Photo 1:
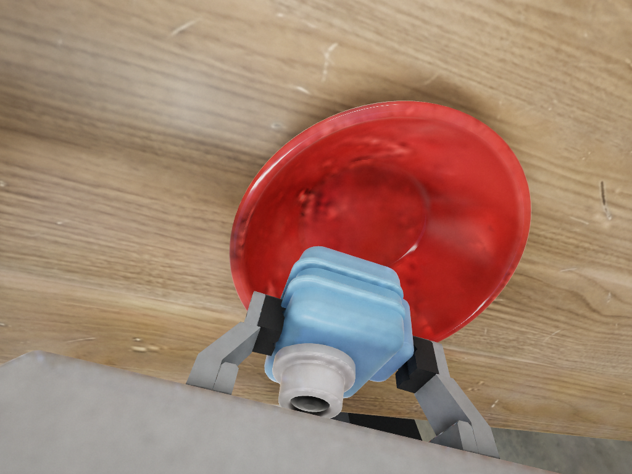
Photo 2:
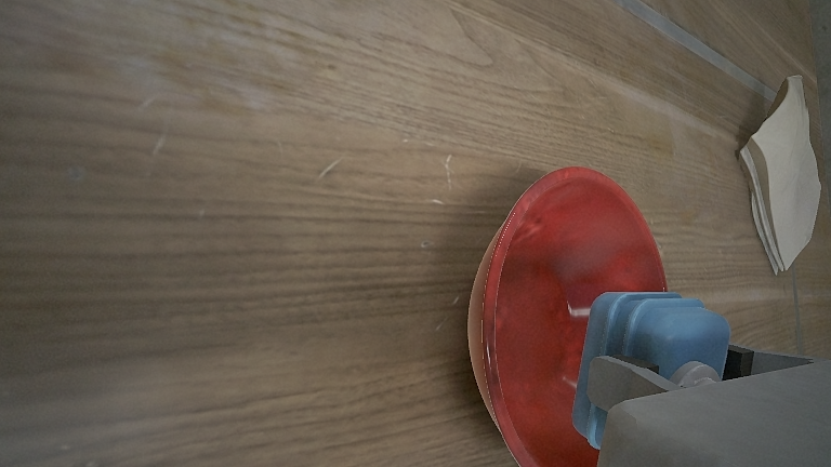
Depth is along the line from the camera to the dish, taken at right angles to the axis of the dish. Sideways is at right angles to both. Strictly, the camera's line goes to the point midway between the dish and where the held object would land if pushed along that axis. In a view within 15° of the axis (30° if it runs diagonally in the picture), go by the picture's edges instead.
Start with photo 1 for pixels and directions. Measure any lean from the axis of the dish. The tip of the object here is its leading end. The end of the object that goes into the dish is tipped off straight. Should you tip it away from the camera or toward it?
away
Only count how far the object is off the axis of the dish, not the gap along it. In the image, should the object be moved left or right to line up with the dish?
Right
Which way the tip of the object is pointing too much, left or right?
It points too much to the right.
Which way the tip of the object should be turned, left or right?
It should be turned to the left.
